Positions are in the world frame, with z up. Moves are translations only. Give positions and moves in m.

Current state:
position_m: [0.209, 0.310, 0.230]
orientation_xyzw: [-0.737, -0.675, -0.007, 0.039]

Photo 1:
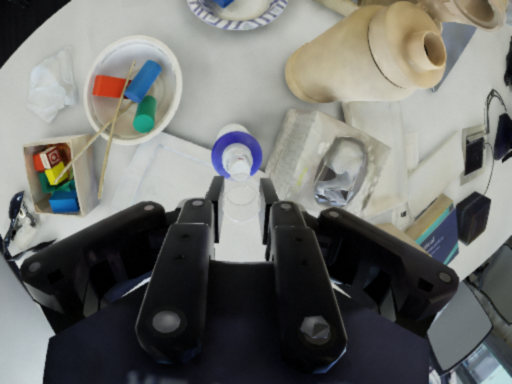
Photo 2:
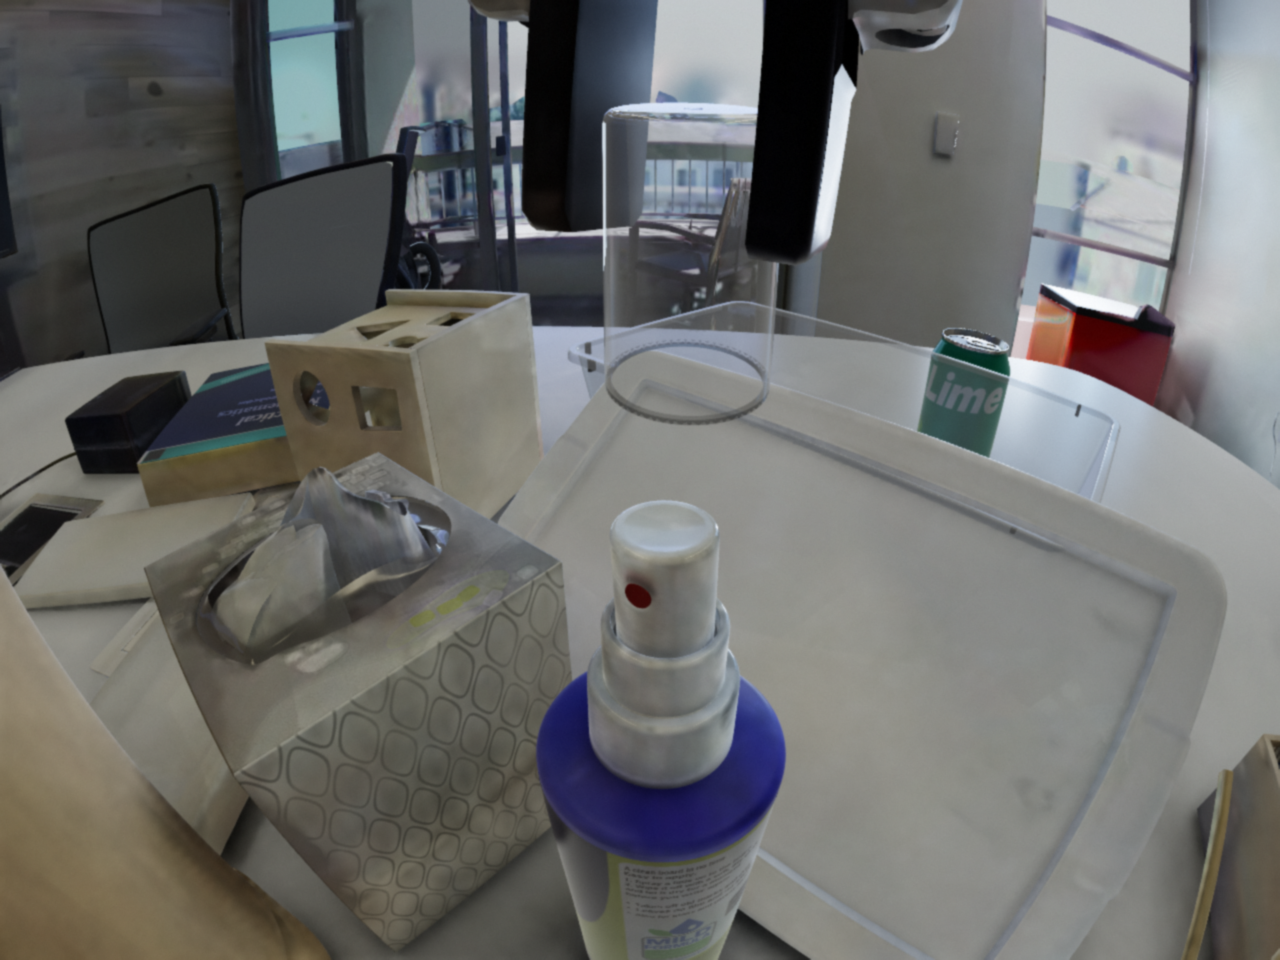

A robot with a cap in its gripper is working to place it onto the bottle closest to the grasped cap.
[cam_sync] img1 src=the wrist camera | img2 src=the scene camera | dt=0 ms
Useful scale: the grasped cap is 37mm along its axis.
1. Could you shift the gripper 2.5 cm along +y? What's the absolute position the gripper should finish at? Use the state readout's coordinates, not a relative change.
[0.209, 0.335, 0.230]
